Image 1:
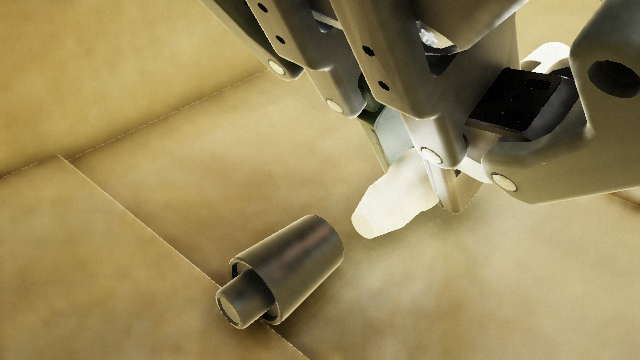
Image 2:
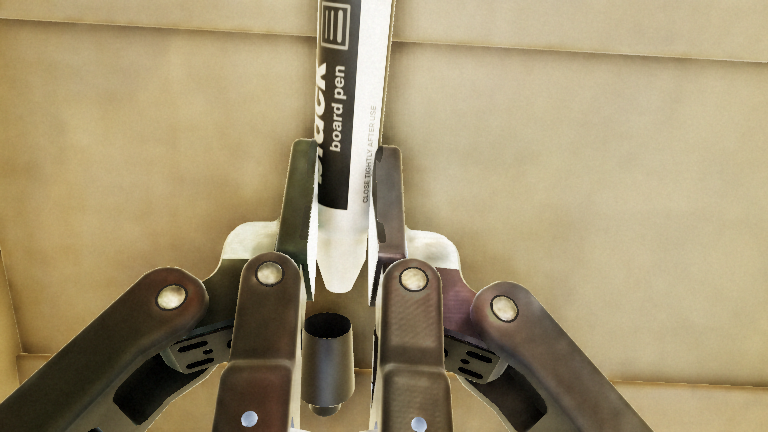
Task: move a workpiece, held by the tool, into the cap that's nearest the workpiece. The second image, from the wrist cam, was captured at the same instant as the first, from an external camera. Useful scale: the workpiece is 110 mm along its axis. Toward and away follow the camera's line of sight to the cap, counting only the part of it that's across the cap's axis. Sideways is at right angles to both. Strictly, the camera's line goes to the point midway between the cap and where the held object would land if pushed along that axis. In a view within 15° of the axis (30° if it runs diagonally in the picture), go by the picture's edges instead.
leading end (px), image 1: (362, 226)
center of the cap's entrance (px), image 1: (321, 240)
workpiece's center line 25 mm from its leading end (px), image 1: (419, 179)
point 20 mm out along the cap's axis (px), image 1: (371, 202)
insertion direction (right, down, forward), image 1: [-0.68, 0.46, -0.57]
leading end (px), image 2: (338, 285)
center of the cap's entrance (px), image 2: (327, 325)
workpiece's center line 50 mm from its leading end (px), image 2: (349, 120)
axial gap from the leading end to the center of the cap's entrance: 13 mm
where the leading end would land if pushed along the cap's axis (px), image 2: (337, 322)
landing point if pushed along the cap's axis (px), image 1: (330, 251)

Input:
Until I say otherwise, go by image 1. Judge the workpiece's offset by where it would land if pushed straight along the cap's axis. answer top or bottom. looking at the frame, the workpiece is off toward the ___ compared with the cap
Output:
bottom

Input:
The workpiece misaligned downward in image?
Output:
Yes

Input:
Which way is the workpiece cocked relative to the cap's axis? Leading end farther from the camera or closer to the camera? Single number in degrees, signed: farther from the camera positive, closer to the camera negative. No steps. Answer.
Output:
4

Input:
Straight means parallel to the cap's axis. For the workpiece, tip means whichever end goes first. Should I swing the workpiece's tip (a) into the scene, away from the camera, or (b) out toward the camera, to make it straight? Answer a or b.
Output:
b

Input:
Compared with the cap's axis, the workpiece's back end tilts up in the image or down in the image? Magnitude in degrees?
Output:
up, 1°

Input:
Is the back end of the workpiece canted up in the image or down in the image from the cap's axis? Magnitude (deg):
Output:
up, 1°

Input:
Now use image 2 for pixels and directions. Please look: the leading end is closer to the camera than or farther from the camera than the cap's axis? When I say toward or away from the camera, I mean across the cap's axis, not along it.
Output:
farther

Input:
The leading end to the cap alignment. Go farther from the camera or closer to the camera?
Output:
closer
